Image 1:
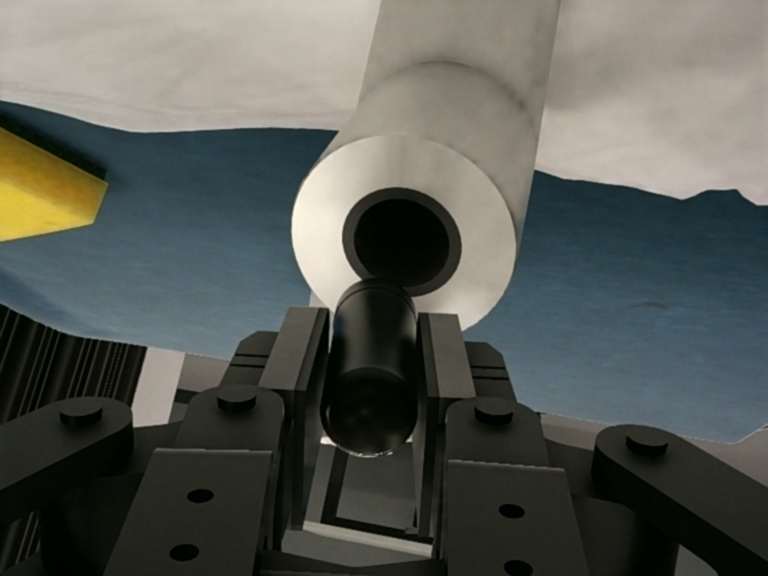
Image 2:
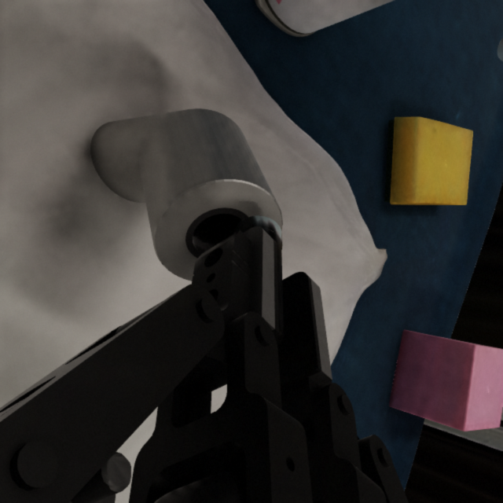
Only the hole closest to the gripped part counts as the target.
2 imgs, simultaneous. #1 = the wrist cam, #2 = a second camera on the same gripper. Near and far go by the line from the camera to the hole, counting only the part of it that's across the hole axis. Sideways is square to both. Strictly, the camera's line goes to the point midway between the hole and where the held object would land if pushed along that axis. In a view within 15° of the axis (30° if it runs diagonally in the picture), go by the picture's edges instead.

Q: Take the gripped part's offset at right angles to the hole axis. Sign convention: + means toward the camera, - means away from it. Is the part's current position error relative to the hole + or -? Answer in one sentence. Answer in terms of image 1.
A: The error is -.

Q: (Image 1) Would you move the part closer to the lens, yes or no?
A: Yes

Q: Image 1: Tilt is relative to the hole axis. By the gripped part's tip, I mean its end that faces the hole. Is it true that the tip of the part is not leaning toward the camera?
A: Yes

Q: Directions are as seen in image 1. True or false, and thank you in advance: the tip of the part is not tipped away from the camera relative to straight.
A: False

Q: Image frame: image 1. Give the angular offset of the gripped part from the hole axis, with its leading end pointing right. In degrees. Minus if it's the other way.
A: -6.3

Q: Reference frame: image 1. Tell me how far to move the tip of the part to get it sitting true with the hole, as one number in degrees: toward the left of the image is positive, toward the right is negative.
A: -6.3°
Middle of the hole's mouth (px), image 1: (401, 244)
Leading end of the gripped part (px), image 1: (375, 316)
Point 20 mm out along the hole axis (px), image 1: (379, 292)
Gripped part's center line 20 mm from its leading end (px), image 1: (372, 354)
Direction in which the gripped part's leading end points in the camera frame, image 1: [0.02, -0.31, 0.95]
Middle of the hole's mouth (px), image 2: (220, 236)
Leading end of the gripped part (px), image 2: (258, 234)
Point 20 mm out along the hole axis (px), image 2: (233, 275)
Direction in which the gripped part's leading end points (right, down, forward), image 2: [0.02, -0.65, 0.76]
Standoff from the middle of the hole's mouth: 0.84 cm
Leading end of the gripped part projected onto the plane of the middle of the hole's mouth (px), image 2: (251, 219)
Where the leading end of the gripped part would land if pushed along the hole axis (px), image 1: (384, 295)

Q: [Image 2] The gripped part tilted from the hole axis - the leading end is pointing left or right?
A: Right
